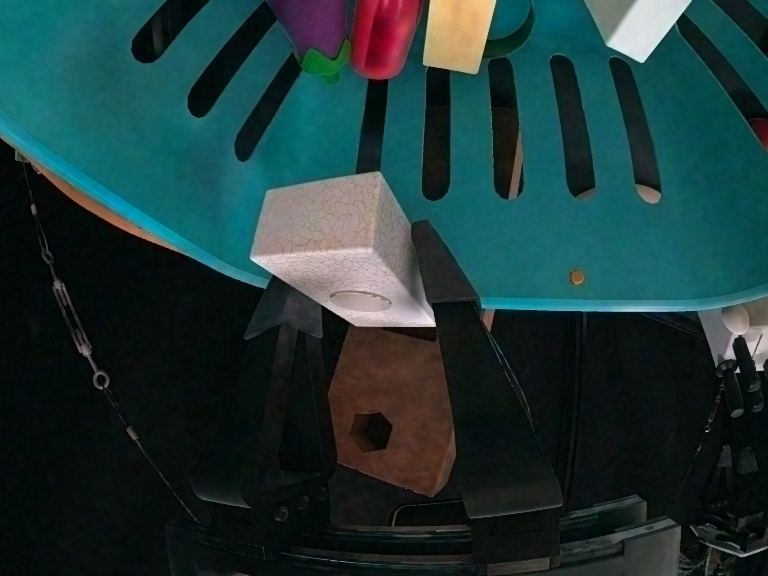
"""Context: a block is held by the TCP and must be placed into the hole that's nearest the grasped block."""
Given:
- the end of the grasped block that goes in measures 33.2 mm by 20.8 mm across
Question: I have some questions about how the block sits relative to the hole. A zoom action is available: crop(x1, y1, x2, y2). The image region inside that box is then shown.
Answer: crop(290, 140, 580, 430)
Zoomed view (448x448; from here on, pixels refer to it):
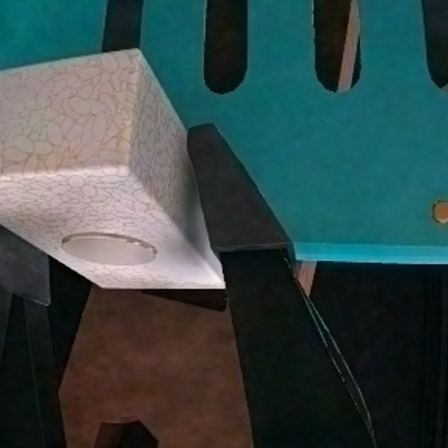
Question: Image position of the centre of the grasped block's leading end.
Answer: (165, 249)
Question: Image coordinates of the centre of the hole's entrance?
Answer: (179, 265)
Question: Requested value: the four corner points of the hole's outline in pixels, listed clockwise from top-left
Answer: (138, 221), (243, 241), (224, 312), (118, 287)
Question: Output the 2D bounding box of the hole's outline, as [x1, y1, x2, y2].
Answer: [118, 221, 243, 312]
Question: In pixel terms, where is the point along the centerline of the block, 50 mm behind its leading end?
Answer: (81, 165)
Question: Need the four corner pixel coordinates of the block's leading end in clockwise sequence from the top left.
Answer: (110, 213), (231, 209), (227, 289), (101, 288)
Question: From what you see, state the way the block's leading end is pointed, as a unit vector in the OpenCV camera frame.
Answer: [0.33, 0.33, 0.88]
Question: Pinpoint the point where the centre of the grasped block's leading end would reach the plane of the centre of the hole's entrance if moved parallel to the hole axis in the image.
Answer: (190, 273)
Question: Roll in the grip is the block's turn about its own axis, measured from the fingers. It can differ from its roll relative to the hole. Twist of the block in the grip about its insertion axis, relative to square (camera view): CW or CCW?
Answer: CW
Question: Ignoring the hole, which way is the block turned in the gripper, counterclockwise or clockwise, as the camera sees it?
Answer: It's turned clockwise in the gripper.
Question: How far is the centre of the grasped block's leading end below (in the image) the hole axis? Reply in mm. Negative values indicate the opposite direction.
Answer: 3.0
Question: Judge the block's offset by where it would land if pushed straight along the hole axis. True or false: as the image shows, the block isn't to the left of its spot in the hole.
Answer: True
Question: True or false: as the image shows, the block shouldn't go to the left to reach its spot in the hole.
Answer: False
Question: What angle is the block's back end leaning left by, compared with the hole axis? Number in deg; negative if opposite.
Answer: -0.3
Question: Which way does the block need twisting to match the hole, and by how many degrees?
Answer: Clockwise, 12.3°
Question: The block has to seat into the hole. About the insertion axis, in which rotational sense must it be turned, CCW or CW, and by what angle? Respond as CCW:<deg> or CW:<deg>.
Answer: CW:12.3
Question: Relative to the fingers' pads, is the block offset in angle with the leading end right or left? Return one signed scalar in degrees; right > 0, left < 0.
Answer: 1.3
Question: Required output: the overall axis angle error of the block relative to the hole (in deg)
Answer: 0.3°
